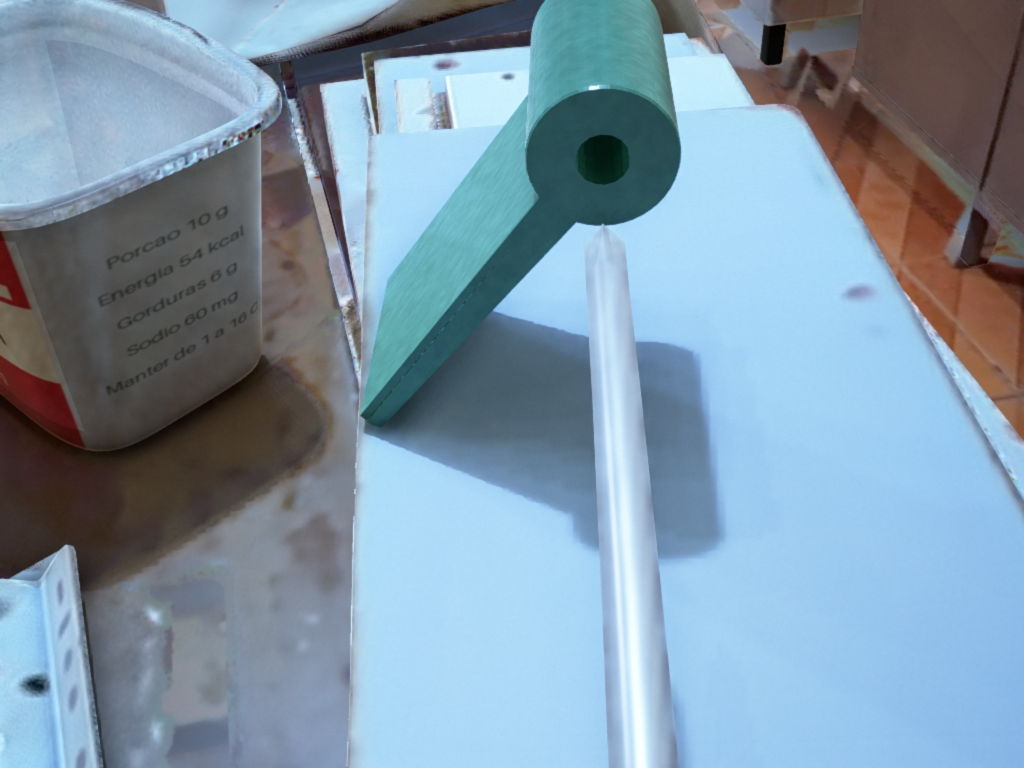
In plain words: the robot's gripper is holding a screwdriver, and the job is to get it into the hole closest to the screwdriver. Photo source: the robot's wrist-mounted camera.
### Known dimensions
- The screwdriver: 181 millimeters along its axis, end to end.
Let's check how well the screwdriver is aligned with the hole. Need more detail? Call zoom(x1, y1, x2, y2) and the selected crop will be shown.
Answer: zoom(350, 0, 760, 410)
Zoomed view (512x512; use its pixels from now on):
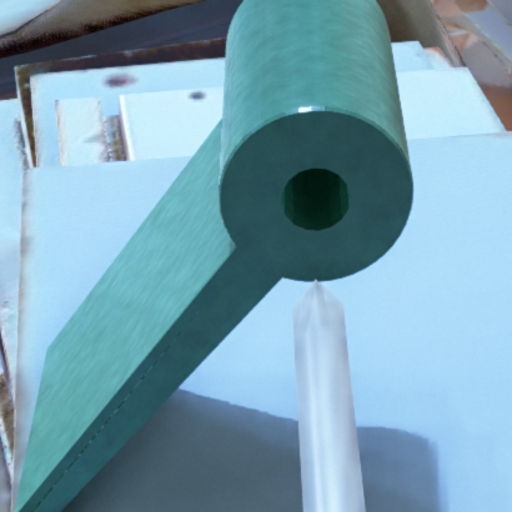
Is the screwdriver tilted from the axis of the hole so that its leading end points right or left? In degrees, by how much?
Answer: left, 1°
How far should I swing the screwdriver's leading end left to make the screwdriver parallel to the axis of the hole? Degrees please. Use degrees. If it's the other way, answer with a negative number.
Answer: -1
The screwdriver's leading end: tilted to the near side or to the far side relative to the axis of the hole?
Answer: far side
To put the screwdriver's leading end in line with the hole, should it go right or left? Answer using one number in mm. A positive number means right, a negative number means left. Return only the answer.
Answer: 0.4
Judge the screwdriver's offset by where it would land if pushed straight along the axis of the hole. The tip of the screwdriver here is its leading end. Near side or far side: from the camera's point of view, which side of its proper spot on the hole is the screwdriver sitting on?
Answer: Near side
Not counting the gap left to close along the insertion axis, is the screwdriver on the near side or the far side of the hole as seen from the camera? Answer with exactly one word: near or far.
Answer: near
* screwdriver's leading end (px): (316, 282)
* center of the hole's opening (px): (315, 199)
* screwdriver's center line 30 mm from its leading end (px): (328, 462)
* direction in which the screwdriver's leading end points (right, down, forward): [0.03, -0.60, 0.80]
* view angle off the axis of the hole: 29°
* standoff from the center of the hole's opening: 22.6 mm
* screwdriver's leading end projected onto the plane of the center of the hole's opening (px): (310, 174)
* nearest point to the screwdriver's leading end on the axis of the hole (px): (321, 310)
